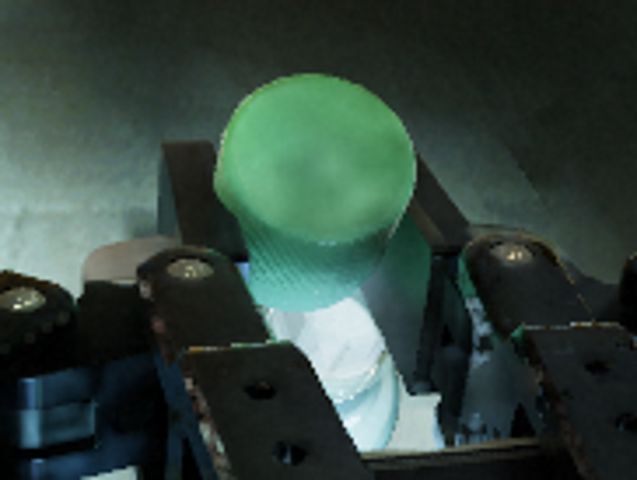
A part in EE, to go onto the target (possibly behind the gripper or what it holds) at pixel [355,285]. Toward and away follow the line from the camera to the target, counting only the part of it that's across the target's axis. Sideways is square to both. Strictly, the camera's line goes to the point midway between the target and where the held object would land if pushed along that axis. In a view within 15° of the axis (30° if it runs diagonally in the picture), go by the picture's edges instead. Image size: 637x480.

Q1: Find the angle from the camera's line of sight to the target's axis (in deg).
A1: 23.7°
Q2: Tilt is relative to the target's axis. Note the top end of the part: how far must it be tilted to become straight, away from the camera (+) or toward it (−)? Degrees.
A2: -2.5°
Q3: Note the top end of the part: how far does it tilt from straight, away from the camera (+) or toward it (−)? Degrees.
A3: 2.5°
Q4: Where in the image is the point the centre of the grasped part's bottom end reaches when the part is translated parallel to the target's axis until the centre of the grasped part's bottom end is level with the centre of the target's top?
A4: (272, 285)
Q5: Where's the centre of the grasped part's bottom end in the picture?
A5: (293, 232)
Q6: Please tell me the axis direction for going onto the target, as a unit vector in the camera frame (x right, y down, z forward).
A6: [-0.02, 0.55, 0.84]
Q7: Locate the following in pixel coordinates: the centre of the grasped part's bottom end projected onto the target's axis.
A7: (385, 232)
